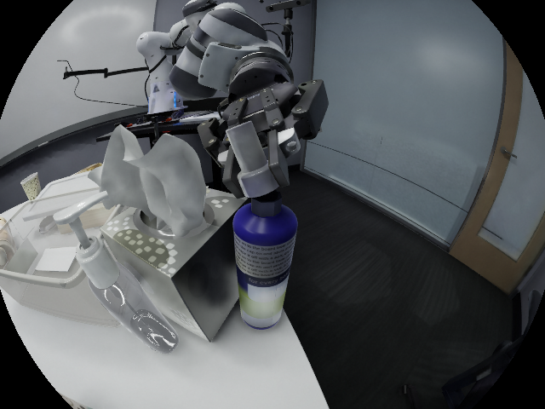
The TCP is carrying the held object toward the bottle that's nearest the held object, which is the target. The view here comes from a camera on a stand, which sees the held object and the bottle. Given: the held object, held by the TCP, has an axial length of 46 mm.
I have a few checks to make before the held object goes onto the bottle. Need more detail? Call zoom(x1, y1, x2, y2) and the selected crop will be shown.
zoom(200, 110, 340, 250)
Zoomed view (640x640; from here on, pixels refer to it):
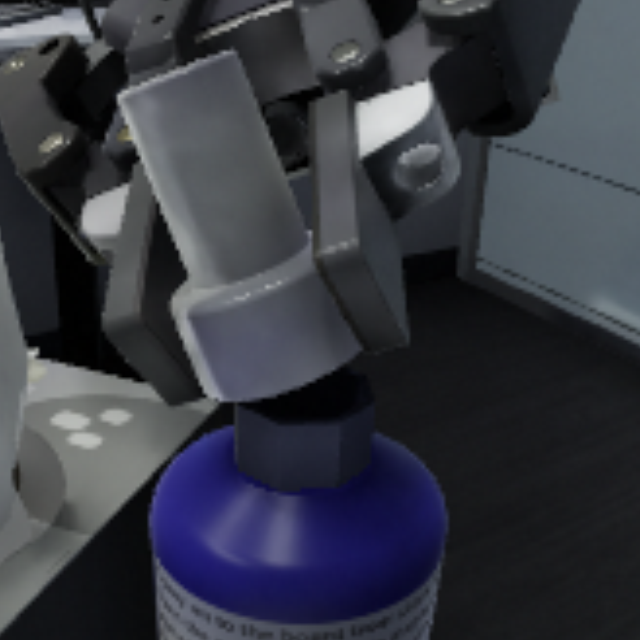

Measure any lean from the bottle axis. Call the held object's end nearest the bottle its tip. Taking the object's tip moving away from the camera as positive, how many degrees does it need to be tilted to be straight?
4.0°

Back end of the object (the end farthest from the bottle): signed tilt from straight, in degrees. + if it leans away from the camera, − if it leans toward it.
4.0°

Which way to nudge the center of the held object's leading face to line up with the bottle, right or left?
Right

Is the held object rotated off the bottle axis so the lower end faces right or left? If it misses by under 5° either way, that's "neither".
Right

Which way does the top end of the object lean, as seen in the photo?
Left

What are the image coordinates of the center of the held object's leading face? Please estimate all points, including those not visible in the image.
x=288, y=354

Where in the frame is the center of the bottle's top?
x=303, y=388

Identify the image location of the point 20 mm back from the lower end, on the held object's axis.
x=241, y=236

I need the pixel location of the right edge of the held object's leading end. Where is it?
x=376, y=325

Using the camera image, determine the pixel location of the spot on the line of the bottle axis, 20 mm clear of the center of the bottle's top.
x=308, y=270

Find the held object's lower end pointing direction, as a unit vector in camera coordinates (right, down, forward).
[0.33, 0.84, 0.44]

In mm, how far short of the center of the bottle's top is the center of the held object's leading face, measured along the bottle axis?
6.0 mm

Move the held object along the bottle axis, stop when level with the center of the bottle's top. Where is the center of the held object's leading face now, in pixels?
x=287, y=388
